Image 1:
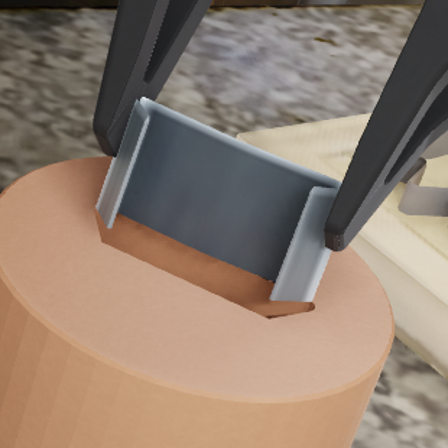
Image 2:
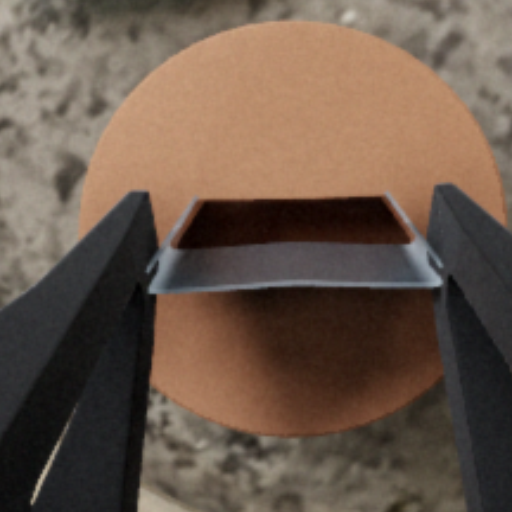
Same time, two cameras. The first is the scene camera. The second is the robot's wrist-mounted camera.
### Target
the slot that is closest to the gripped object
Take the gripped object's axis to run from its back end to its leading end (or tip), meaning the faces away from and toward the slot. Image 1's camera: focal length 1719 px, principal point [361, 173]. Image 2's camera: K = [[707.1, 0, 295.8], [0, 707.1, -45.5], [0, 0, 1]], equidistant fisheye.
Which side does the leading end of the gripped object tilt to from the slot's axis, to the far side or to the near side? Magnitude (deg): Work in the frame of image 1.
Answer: Near side, 12°
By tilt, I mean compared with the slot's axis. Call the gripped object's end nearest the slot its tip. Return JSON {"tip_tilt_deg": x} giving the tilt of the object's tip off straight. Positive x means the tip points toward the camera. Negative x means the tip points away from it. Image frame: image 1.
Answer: {"tip_tilt_deg": 12}
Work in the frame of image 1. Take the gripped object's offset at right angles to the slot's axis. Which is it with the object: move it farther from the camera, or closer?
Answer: Move it farther from the camera, 2 mm.
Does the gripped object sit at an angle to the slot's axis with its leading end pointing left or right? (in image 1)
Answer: Left
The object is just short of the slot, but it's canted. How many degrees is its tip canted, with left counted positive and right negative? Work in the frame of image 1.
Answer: +2°
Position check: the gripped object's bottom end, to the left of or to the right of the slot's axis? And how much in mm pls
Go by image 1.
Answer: 0 mm
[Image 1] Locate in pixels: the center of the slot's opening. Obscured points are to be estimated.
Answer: [196, 266]
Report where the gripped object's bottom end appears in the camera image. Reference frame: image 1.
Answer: [198, 257]
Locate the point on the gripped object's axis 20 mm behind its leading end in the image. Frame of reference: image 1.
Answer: [232, 163]
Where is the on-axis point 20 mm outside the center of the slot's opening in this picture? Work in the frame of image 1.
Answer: [225, 180]
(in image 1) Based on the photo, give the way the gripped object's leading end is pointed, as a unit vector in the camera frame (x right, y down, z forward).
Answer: [-0.35, 0.90, 0.25]
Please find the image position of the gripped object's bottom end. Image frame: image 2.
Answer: [292, 224]
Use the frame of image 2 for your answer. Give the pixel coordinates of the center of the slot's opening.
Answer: [292, 232]
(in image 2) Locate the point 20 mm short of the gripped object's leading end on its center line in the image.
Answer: [293, 255]
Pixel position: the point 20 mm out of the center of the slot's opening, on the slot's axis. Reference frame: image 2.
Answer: [291, 239]
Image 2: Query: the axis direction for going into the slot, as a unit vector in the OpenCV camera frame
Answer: [0.01, 0.33, 0.94]
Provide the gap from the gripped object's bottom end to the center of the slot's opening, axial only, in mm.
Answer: 3 mm
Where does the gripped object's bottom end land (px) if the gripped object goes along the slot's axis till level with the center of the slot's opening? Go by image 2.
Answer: [292, 223]
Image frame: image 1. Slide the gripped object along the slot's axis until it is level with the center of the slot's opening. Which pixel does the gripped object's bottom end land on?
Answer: [193, 270]
